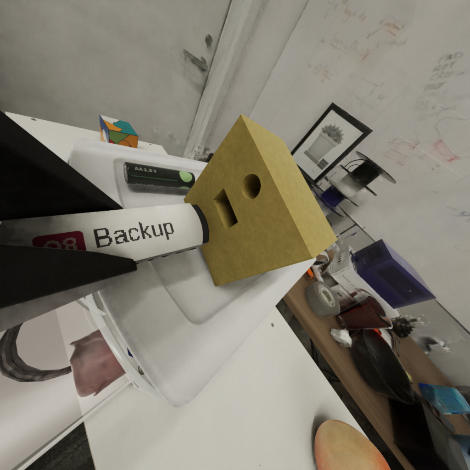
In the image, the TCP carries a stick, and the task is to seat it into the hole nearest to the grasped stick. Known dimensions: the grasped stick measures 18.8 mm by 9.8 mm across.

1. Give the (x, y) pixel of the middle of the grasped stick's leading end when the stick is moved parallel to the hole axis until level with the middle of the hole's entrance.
x=226, y=222
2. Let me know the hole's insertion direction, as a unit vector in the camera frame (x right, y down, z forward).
[0.70, -0.15, 0.70]
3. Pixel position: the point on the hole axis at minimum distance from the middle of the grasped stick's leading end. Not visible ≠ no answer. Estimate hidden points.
x=203, y=210
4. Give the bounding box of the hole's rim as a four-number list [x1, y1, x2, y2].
[213, 188, 238, 230]
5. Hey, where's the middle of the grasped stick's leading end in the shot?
x=204, y=224
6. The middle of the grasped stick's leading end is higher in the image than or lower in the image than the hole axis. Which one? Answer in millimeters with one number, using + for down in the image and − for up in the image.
+6.5
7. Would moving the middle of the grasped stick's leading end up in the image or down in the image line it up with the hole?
Up
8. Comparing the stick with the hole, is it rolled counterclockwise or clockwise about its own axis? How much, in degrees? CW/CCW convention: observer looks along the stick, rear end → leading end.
Clockwise, 5°
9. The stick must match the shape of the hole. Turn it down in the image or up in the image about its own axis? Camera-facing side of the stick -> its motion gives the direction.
Up
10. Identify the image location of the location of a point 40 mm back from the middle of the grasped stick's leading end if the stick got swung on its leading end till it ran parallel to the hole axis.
x=87, y=238
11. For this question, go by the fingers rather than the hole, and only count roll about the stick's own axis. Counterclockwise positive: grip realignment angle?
+14°
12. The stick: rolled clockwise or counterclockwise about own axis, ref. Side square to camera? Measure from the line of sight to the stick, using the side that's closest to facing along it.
Counterclockwise
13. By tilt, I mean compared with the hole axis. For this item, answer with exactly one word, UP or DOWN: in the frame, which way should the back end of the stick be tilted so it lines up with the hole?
UP
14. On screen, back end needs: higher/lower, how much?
Higher, 4°
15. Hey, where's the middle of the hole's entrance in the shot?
x=224, y=210
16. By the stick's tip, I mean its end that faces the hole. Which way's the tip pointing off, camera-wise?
Toward the camera.
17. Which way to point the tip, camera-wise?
Away from the camera.
